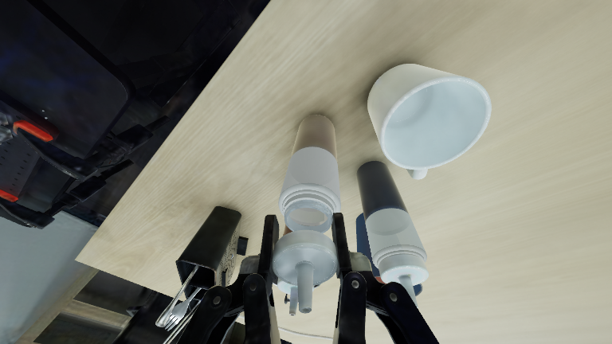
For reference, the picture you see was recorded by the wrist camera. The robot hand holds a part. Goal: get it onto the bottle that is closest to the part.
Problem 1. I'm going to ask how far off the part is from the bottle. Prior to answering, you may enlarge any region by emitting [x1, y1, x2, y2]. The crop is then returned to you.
[190, 170, 360, 340]
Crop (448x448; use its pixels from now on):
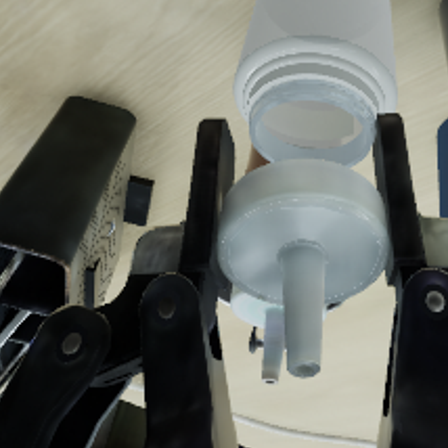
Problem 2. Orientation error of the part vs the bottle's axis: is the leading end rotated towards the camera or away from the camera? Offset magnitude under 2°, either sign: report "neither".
Away
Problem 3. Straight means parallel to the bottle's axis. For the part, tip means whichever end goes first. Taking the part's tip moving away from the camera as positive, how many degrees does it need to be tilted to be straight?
-10°
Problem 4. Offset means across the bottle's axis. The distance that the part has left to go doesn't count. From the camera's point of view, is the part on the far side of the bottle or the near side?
The far side
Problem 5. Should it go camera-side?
Yes.
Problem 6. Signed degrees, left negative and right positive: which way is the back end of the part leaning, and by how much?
+5°
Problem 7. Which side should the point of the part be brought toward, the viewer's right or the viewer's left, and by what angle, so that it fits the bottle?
The viewer's right, 5°
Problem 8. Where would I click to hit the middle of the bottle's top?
(310, 138)
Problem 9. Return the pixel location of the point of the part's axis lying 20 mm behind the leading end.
(303, 298)
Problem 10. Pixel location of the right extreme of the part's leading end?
(384, 220)
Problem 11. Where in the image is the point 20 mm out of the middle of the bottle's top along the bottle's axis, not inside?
(304, 206)
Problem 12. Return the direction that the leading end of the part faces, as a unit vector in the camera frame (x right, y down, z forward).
[-0.01, -0.47, 0.88]
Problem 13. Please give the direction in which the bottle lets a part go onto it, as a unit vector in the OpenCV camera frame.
[0.08, -0.61, 0.79]
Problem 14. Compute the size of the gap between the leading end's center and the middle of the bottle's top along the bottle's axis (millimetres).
20.6
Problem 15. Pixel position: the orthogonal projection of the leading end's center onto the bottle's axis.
(304, 208)
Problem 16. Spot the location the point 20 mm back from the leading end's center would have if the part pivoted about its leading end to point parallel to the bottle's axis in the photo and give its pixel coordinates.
(294, 305)
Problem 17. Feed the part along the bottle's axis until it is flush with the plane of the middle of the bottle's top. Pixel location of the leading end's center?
(309, 147)
